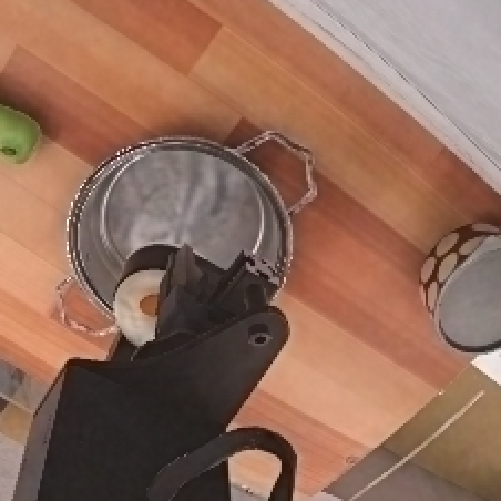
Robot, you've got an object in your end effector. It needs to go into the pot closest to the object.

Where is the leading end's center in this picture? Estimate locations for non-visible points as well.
(171, 280)

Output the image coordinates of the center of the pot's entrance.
(177, 249)

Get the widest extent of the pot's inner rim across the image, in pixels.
222

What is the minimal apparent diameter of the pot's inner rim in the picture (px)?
198

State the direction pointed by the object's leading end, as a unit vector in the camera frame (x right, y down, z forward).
[0.07, -0.39, 0.92]

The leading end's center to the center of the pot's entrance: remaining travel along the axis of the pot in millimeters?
26.4 mm

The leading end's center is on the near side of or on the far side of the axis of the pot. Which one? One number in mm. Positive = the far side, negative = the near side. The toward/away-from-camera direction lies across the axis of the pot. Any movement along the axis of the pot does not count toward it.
0.2
